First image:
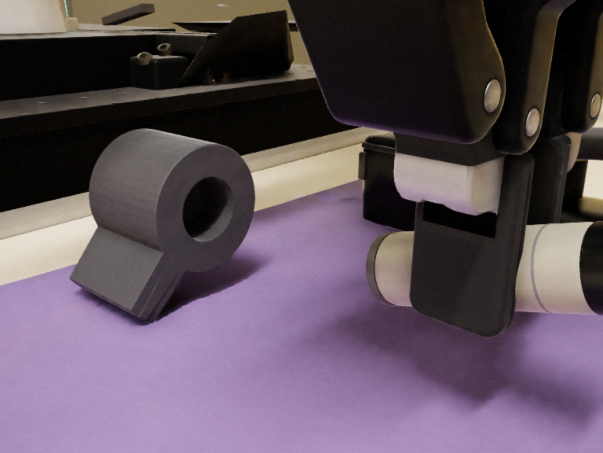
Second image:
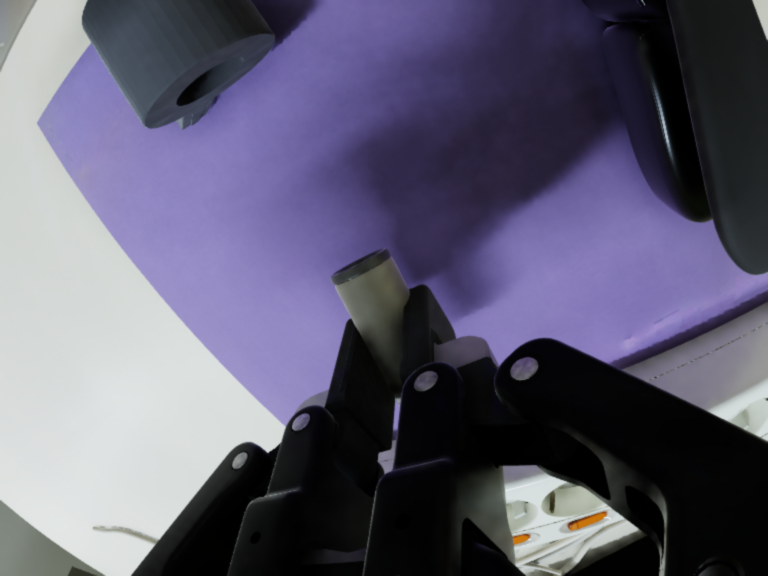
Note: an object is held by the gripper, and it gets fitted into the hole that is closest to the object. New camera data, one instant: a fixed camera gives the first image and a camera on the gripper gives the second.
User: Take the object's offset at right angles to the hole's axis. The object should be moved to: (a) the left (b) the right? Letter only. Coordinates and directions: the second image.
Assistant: a
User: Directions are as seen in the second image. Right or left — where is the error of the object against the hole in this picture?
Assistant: Right
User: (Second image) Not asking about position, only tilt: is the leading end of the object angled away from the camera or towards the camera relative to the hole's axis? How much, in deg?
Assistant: Away, 15 deg
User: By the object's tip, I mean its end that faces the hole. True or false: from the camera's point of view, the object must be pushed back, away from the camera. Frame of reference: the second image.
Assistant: False
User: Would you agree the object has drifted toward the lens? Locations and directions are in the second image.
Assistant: No
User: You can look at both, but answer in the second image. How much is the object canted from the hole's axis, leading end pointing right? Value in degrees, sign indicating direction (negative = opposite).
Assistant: 7
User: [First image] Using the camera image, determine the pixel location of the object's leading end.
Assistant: (388,268)
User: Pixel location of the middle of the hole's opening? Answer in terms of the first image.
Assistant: (209,209)
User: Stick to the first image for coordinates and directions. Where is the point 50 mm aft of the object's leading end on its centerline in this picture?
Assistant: (593,268)
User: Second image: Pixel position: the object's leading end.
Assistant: (358,261)
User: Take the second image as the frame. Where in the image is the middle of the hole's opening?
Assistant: (209,81)
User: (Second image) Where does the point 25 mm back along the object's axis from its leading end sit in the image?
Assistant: (398,339)
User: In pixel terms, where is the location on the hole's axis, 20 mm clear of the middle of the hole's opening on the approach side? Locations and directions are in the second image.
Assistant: (252,143)
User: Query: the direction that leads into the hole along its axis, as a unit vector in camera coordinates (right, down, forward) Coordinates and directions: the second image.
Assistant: [-0.51, -0.76, -0.41]
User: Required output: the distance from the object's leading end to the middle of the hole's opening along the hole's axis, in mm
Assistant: 62.3 mm
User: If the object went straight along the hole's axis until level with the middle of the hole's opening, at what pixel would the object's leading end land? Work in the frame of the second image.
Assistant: (227,70)
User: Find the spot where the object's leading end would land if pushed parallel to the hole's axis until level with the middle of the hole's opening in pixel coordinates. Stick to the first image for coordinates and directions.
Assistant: (220,214)
